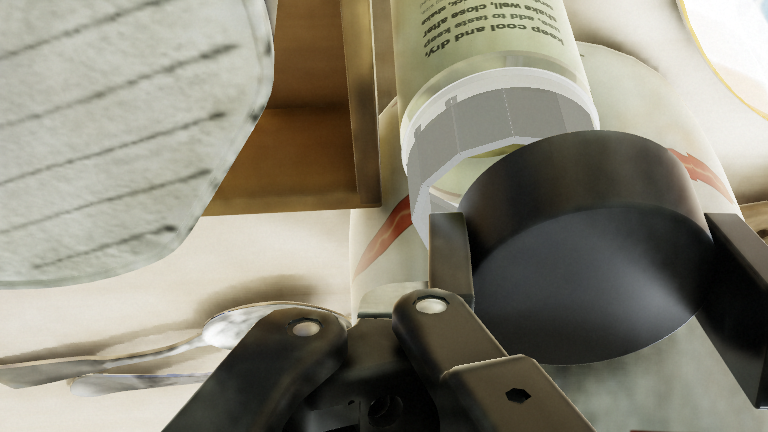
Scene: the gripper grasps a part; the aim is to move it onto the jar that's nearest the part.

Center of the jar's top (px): (513, 211)
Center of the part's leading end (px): (570, 221)
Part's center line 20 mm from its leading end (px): (589, 295)
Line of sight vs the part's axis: 47 deg
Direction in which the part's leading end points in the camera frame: [-0.02, -0.71, 0.70]
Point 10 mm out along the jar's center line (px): (519, 246)
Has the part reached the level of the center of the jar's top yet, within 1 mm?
No
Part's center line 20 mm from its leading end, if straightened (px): (589, 298)
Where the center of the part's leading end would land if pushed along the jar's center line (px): (564, 197)
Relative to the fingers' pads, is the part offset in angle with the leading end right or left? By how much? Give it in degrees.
Left, 2 deg
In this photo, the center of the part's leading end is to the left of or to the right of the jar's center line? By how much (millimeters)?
Right, 11.3 mm
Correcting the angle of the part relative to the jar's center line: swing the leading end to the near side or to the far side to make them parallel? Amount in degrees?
Near side, 3 deg
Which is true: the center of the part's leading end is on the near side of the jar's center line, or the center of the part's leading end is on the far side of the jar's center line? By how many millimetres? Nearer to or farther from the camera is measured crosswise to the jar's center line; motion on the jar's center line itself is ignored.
Near side, 1.0 mm
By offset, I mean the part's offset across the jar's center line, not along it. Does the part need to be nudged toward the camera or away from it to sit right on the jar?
Away from it
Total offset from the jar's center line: 11.3 mm
